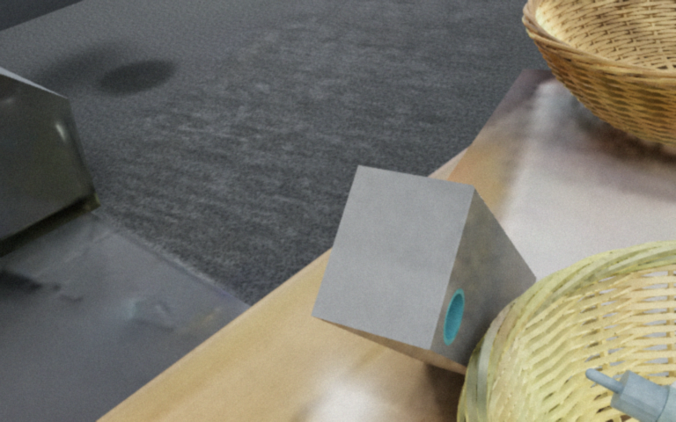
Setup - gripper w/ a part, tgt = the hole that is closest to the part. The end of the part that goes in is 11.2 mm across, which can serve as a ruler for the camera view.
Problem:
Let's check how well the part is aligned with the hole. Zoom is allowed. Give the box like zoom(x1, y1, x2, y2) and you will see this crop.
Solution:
zoom(346, 92, 676, 422)
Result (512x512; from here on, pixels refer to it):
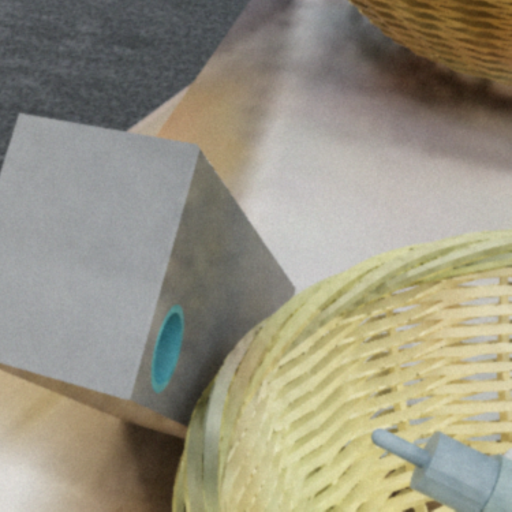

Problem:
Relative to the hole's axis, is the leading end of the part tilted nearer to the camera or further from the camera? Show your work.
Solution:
If it were straight, the part would be seen about 84° from end-on
It's seen about 98° from end-on
Its rear end leans 98 - 84 = 14° further from the camera, so its leading end points nearer to the camera
Final answer: Nearer

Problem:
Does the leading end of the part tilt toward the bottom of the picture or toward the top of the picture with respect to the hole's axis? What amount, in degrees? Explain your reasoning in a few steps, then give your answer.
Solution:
Leading end at [371, 433]
10 mm back along its center line: [437, 466]
If it were straight, that would be at [443, 453]
The difference has a component of 14.7 px toward the bottom of the picture
At about 7.0 px/mm, that's 14.7 / 7.0 = 2.1 mm
Its rear end leans asin(2.1 / 10) = 12° that way, so its leading end points toward the top of the picture
Final answer: Up, 12°

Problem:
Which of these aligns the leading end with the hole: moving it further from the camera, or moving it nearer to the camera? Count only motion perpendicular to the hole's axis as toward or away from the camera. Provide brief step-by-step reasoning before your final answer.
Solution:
Leading end at [371, 433], hole at [168, 348]
Gap along the axis ≈ 33.8 mm
Pushed straight in, it lands at [156, 373]
Its miss has a component of 5.3 px nearer to the camera
Scale that way ≈ 1.77 px/mm
Offset = 5.3 / 1.77 = 3.0 mm
Final answer: Further

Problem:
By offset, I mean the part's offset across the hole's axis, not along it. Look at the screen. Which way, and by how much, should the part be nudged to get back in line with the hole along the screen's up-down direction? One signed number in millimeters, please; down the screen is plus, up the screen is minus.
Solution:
-4.4 mm

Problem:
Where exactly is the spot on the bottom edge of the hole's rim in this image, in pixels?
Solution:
[159, 384]

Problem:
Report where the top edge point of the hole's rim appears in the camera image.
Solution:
[176, 312]

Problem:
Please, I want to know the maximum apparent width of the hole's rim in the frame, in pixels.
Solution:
74 px

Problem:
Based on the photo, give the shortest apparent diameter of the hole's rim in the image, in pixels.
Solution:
21 px

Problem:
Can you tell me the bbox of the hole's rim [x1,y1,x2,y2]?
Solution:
[154, 312, 181, 384]

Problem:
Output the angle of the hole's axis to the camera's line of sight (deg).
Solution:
74°
